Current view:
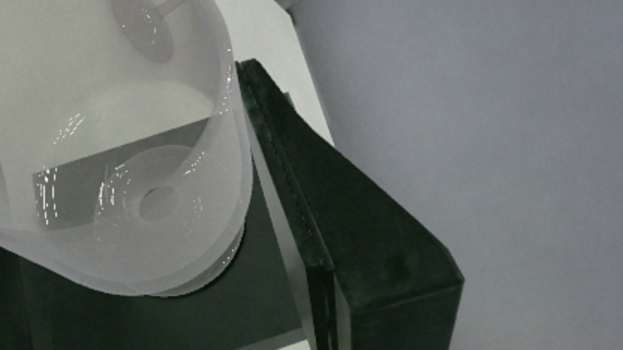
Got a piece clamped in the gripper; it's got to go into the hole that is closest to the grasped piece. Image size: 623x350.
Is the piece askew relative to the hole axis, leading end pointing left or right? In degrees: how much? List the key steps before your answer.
Leading end at (169, 218)
50 mm back along its center line: (137, 175)
If it were straight, that would be at (133, 166)
The difference has a component of 4.6 px right
At about 3.29 px/mm, that's 4.6 / 3.29 = 1.4 mm
Its back end leans asin(1.4 / 50) = 2° that way, so its leading end points left
Answer: left, 2 degrees

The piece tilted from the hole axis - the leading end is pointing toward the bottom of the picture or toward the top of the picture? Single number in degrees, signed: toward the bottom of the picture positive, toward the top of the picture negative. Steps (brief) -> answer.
Leading end at (169, 218)
50 mm back along its center line: (137, 175)
If it were straight, that would be at (133, 166)
The difference has a component of 9.4 px toward the bottom of the picture
At about 3.14 px/mm, that's 9.4 / 3.14 = 3.0 mm
Its back end leans asin(3.0 / 50) = 3° that way, so its leading end points toward the top of the picture
Answer: -3

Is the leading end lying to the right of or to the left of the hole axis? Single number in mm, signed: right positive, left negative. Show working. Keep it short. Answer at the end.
Leading end at (169, 218), hole at (174, 224)
Gap along the axis ≈ 16.7 mm
Pushed straight in, it lands at (178, 231)
Its miss has a component of 4.9 px right
Scale that way ≈ 2.48 px/mm
Offset = 4.9 / 2.48 = 2.0 mm
Answer: 2.0

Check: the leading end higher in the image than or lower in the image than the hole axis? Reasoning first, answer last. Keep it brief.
Leading end at (169, 218), hole at (174, 224)
Gap along the axis ≈ 16.7 mm
Pushed straight in, it lands at (178, 231)
Its miss has a component of 7.4 px toward the bottom of the picture
Scale that way ≈ 2.46 px/mm
Offset = 7.4 / 2.46 = 3.0 mm
Answer: lower

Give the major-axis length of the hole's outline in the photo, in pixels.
147 px

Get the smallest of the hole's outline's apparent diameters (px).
135 px

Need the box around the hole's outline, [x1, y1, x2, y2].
[104, 158, 246, 299]

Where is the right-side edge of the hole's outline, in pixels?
(246, 221)

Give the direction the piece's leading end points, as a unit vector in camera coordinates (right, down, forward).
[0.11, 0.43, 0.90]
